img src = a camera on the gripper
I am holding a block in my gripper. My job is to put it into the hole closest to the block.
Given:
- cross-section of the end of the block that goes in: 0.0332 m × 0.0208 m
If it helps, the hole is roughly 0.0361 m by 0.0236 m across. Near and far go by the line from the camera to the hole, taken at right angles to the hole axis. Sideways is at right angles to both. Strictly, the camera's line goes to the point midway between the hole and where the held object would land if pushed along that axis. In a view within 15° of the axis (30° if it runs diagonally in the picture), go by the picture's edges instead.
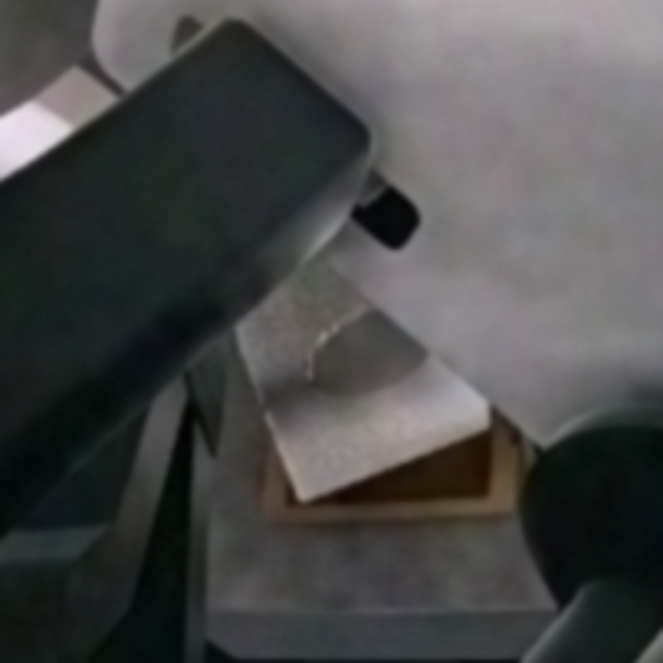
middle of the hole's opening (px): (390, 439)
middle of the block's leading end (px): (374, 416)
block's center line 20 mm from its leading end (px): (359, 348)
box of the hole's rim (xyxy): [284, 369, 496, 507]
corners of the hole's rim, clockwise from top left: (301, 386), (496, 369), (489, 497), (284, 507)
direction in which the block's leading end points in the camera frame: [0.12, 0.62, 0.78]
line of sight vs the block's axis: 32°
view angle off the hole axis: 32°
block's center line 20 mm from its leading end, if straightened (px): (331, 357)
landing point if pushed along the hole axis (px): (391, 439)
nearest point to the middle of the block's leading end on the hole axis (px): (373, 416)
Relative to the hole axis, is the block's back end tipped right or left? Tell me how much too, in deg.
12° right
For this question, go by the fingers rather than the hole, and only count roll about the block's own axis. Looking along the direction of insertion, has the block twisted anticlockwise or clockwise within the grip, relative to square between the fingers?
anticlockwise
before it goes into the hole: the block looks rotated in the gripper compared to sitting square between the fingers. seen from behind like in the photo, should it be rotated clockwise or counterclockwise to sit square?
clockwise
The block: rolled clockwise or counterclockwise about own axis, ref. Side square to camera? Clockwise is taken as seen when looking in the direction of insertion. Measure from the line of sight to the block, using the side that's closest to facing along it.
counterclockwise
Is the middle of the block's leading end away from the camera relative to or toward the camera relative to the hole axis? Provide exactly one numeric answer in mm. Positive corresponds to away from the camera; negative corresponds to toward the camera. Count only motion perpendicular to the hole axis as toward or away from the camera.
0
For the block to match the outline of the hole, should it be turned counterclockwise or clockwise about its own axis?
clockwise
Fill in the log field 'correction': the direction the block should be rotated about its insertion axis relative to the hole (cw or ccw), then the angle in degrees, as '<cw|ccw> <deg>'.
cw 27
